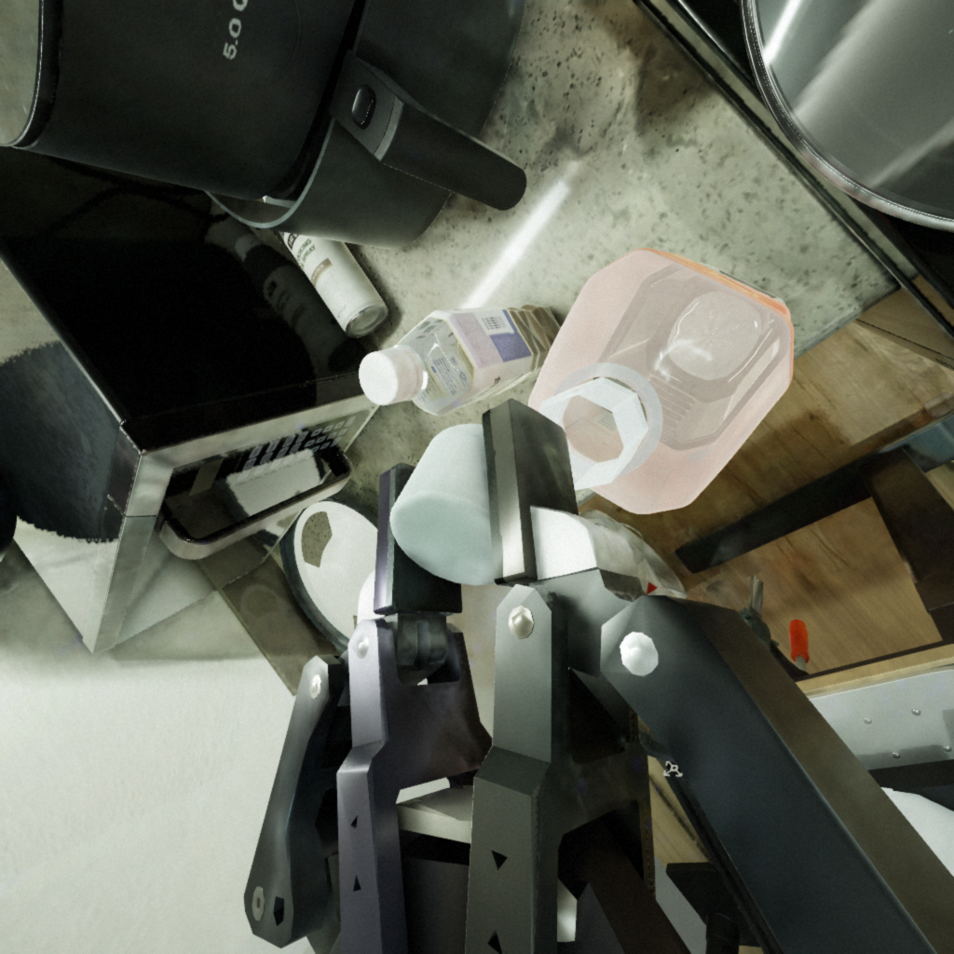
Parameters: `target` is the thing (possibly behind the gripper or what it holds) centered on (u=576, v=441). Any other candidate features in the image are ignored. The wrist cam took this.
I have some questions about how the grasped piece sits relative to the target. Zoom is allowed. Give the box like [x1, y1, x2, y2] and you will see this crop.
[300, 280, 680, 660]
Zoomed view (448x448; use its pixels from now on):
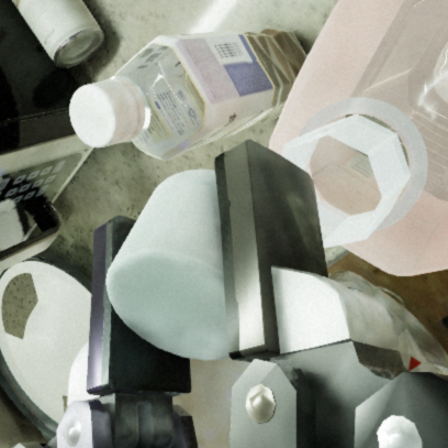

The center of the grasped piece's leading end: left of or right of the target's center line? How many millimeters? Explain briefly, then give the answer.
Leading end at (216, 230), target at (325, 190)
Gap along the axis ≈ 14.7 mm
Pushed straight on, it lands at (248, 209)
Its miss has a component of 76.3 px left
Scale that way ≈ 4.19 px/mm
Offset = 76.3 / 4.19 = 18.2 mm
Answer: 18.2 mm left

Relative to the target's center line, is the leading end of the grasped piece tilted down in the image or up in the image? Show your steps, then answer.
Leading end at (216, 230)
20 mm back along its center line: (185, 299)
If it were straight, that would be at (161, 266)
The difference has a component of 31.7 px down in the image
At about 4.77 px/mm, that's 31.7 / 4.77 = 6.6 mm
Its back end leans asin(6.6 / 20) = 19° that way, so its leading end points up in the image
Answer: up

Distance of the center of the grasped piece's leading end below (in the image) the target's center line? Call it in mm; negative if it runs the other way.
8.0

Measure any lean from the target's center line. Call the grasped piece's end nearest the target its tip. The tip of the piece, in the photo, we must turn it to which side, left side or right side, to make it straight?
right

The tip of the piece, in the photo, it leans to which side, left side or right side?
left
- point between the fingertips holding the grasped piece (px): (195, 196)
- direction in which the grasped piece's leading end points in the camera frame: [0.30, -0.65, 0.70]
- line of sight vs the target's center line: 25°
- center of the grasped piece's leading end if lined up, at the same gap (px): (299, 210)
